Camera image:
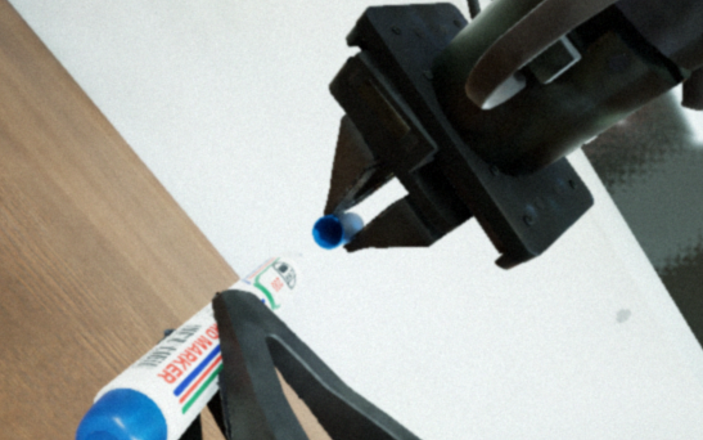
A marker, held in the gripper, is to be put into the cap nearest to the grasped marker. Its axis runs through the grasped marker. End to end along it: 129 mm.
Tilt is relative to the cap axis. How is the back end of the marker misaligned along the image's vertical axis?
Tilted down

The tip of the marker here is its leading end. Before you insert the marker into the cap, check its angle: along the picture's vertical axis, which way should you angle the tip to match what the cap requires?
Down

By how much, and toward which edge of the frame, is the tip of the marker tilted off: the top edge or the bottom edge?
8° toward the top edge

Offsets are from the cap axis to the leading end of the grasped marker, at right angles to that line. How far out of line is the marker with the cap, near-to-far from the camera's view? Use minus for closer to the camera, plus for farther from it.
+5.5 mm

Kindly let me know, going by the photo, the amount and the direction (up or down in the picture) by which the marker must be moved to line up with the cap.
Up, 5.9 mm

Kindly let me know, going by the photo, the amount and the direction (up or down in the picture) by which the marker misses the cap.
Down, 5.9 mm

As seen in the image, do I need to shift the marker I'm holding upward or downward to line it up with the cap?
upward

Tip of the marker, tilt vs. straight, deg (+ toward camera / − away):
-5°

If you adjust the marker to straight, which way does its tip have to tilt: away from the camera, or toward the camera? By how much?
Toward the camera, 5 degrees

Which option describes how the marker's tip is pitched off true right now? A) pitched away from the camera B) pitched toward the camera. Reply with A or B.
A
